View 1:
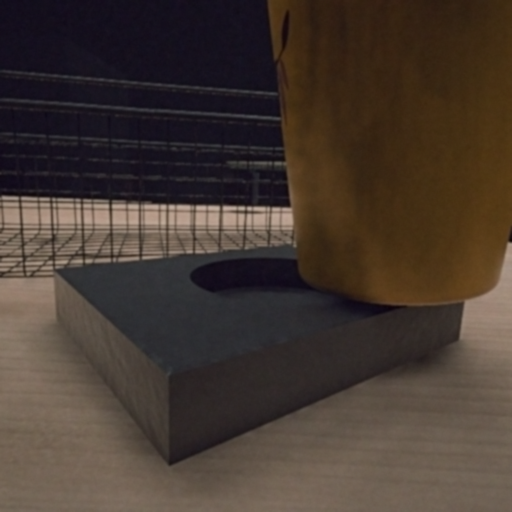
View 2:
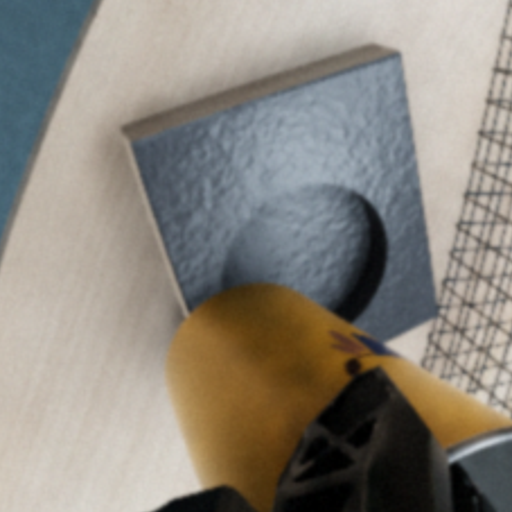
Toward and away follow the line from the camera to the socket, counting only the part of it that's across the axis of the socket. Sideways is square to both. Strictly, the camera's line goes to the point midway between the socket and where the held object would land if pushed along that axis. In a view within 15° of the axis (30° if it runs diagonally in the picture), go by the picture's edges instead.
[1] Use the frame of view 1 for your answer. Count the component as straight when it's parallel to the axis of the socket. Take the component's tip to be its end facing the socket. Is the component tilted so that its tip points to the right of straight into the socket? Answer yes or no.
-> yes
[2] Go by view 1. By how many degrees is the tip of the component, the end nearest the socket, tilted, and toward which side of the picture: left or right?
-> 4° to the right
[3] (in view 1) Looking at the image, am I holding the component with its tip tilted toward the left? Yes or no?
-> No
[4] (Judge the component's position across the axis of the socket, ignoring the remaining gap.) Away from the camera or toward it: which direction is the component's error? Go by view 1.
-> Toward the camera.
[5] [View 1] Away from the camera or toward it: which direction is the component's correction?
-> Away from the camera.
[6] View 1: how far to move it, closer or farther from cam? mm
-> farther, 4.3 mm
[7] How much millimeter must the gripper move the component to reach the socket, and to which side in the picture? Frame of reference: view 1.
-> 36.7 mm to the left
